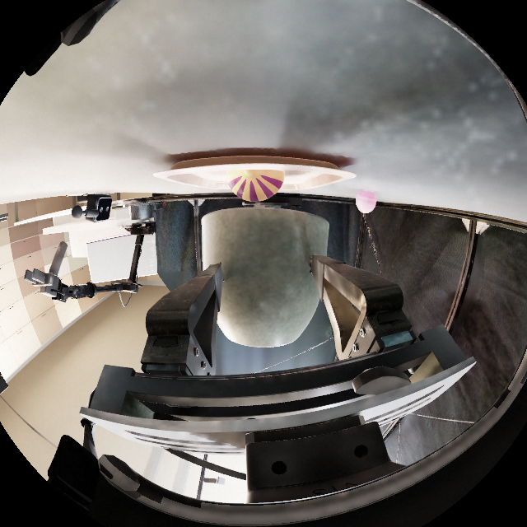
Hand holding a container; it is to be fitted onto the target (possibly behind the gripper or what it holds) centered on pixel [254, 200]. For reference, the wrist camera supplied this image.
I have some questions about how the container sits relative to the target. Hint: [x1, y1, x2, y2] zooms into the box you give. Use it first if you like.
[170, 130, 390, 350]
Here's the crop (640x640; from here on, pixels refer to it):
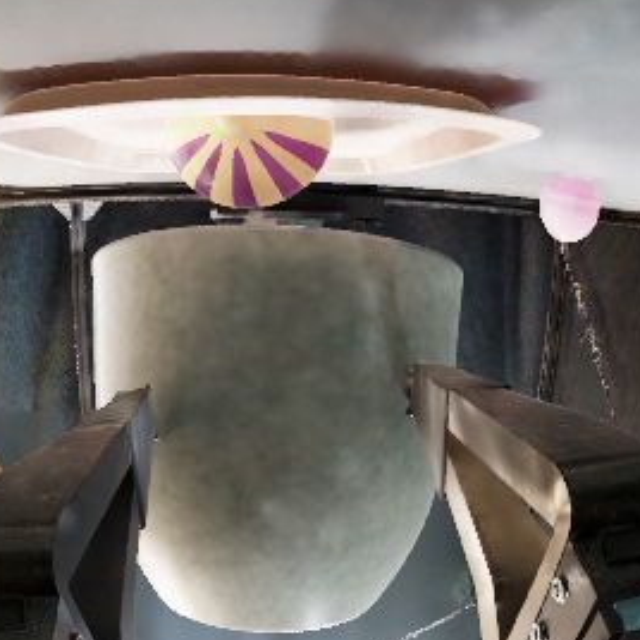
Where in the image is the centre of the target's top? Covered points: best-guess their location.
(246, 205)
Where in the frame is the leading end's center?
(277, 269)
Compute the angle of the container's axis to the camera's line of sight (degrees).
79°
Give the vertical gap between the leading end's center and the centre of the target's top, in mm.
22 mm
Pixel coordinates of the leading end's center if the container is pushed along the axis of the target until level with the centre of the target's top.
(278, 206)
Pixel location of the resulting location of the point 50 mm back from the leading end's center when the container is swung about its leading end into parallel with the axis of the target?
(274, 409)
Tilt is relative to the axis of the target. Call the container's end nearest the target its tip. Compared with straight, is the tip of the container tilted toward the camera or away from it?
The tip is tilted 16° away from the camera.
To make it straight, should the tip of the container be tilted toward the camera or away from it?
The tip should be tilted 16° toward the camera.
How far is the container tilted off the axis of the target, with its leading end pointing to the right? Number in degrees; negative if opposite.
1
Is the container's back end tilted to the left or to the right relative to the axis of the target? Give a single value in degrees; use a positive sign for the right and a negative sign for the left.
-1
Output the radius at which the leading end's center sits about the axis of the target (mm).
11 mm
